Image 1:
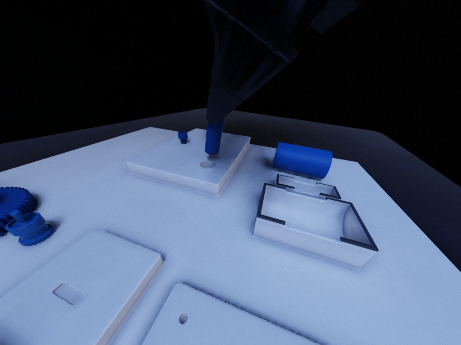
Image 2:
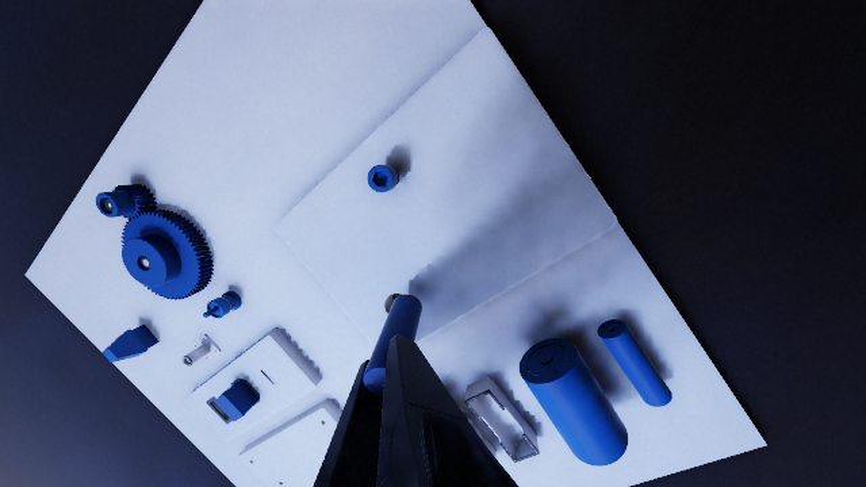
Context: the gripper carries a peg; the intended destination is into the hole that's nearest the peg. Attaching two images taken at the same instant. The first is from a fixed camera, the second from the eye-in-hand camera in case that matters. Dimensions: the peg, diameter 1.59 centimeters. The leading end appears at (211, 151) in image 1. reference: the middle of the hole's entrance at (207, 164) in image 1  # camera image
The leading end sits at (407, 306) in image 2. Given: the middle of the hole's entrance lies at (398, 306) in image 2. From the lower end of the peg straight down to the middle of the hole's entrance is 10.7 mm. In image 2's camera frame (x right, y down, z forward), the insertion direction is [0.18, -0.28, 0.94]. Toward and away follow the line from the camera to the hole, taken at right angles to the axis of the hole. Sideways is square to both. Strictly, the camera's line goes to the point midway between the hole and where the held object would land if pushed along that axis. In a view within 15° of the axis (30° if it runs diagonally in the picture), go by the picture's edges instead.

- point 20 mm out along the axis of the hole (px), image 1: (207, 147)
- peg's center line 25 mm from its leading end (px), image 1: (214, 129)
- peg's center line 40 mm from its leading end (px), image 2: (389, 364)
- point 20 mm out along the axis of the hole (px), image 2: (387, 325)
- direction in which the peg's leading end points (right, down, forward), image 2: [0.11, -0.39, 0.92]
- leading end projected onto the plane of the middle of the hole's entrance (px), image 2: (412, 297)
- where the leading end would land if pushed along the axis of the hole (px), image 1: (211, 160)

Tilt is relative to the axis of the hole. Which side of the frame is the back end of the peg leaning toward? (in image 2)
Right

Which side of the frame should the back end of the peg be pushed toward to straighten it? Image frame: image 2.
Left

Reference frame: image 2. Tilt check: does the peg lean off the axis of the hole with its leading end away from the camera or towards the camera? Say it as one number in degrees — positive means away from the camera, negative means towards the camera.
-3.9

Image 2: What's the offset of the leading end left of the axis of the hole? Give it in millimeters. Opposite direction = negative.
-4.2

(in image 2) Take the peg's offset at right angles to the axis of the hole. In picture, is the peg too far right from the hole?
Yes

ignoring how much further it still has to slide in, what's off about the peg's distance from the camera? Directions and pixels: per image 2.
it's too close

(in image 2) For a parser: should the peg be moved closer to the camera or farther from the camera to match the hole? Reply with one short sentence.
It should be moved farther from the camera.

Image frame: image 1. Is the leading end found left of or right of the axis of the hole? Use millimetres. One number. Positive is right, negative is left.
+4.5

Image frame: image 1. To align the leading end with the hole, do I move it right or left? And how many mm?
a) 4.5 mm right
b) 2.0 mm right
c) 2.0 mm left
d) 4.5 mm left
d

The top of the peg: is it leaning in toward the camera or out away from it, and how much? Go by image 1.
In toward the camera, 4.0 degrees

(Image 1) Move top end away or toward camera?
away
